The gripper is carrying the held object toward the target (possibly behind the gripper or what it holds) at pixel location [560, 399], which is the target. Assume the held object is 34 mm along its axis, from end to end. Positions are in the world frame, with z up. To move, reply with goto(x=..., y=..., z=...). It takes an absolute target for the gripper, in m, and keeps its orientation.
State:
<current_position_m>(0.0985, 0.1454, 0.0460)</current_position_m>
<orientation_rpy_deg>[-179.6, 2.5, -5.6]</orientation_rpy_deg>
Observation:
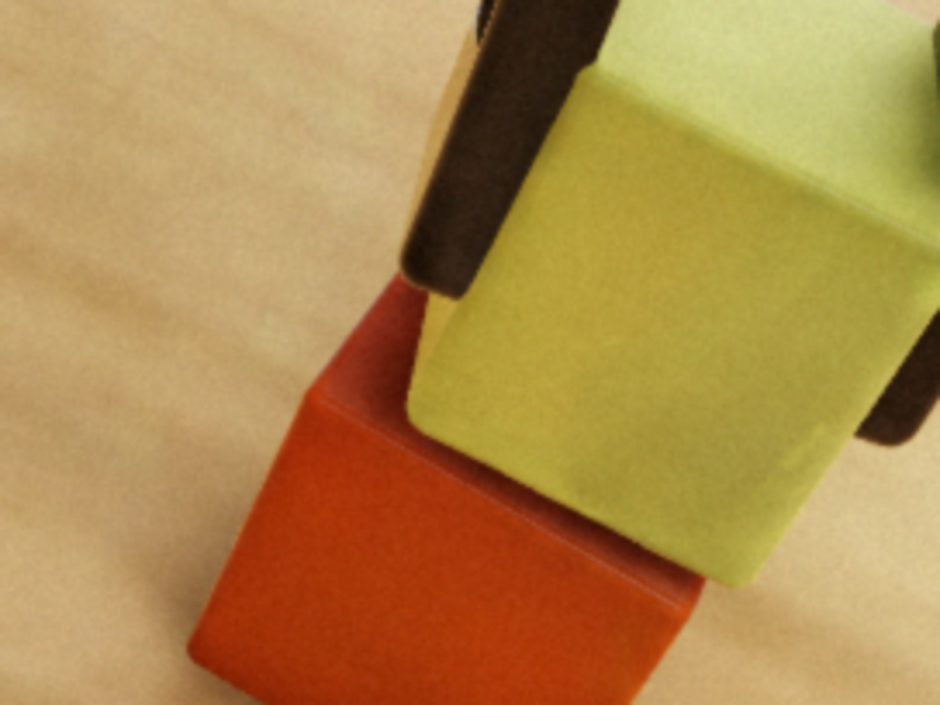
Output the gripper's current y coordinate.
0.1454 m
